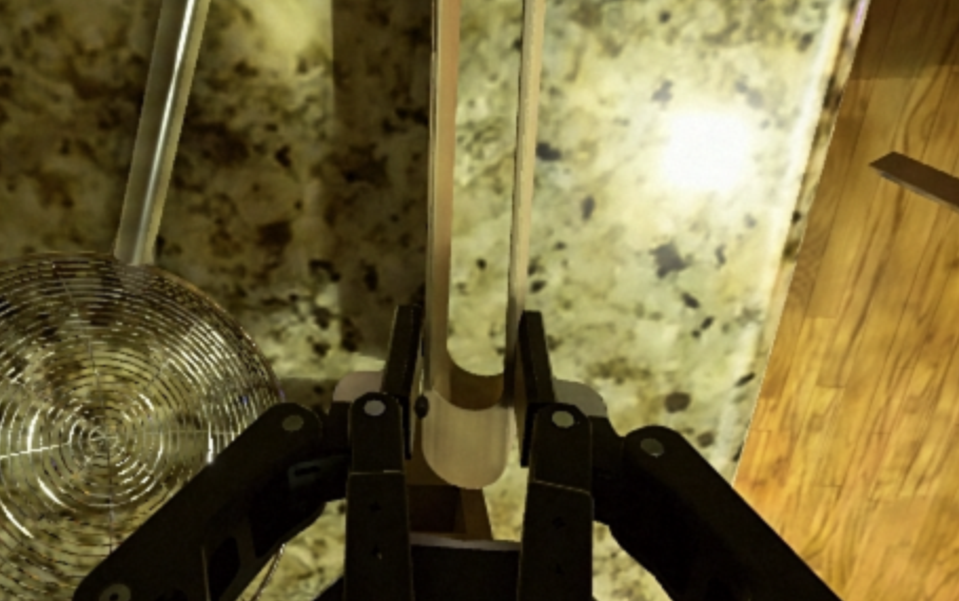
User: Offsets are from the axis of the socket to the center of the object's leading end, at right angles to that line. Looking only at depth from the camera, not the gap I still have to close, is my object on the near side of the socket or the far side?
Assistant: It's on the far side.

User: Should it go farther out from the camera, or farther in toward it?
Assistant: Farther in toward the camera, 5 mm.

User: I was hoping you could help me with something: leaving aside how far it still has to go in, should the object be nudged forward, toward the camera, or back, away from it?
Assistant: forward

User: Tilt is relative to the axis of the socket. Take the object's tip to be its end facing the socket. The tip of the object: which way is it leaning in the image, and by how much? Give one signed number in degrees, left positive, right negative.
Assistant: -4°

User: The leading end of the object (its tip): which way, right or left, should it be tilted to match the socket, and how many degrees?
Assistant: Left, 4°

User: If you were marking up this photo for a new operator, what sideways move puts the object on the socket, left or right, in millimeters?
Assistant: Left, 13 mm

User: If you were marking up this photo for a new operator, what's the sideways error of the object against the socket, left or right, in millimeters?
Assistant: Right, 13 mm

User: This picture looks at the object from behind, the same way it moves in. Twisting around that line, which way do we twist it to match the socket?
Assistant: Counterclockwise.

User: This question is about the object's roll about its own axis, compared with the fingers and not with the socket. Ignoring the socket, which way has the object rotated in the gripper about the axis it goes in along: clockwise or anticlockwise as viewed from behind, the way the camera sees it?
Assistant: clockwise
